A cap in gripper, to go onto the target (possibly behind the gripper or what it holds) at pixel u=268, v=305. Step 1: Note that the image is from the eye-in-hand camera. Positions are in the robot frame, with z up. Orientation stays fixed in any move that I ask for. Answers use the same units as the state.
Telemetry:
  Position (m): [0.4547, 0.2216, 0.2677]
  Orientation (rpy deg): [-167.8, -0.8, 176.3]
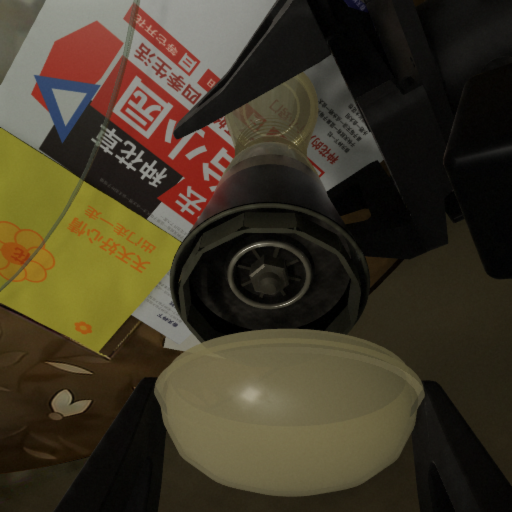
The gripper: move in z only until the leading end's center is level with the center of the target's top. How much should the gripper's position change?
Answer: [0.0000, 0.0000, -0.0296]
